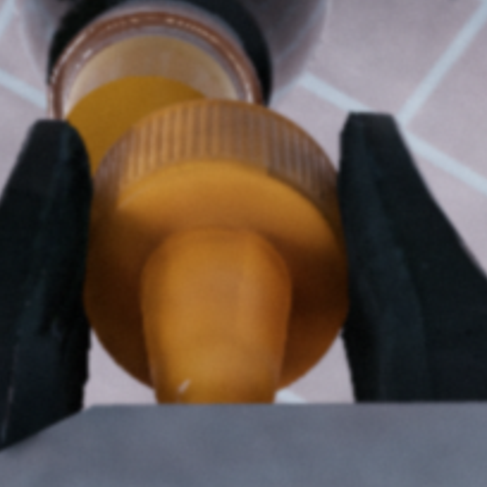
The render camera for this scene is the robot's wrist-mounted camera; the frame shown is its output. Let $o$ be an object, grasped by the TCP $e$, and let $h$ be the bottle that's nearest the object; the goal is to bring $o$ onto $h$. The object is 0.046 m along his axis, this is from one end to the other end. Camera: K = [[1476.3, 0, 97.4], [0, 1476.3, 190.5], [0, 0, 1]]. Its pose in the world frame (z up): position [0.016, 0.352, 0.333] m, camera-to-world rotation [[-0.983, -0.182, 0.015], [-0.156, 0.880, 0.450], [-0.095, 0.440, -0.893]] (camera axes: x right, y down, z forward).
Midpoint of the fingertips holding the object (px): (213, 173)

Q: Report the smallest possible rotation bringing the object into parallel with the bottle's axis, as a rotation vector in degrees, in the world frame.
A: [-4, 0, 0]
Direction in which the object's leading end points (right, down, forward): [0.08, -0.37, 0.92]
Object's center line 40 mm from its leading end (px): (212, 381)
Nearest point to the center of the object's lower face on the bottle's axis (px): (135, 232)

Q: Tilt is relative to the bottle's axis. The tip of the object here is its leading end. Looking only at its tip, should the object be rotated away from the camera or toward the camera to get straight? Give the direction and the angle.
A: Toward the camera, 4°

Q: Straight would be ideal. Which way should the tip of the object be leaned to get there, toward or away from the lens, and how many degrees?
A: Toward the lens, 4°
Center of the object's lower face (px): (215, 220)

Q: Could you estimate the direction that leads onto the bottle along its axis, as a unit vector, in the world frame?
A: [0.00, 0.00, -1.00]

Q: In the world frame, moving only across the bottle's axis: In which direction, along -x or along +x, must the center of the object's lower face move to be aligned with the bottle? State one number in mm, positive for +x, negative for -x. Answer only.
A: +9.3
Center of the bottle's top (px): (146, 163)
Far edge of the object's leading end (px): (202, 335)

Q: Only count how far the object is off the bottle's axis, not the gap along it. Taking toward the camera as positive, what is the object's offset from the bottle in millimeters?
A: 2.9 mm

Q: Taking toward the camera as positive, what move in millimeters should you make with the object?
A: -2.9 mm
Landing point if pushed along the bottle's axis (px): (219, 150)

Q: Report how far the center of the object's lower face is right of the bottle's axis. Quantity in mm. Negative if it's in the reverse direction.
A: +9.6

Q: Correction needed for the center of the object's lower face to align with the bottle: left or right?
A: Left
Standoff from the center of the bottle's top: 20.3 mm
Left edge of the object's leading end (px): (86, 207)
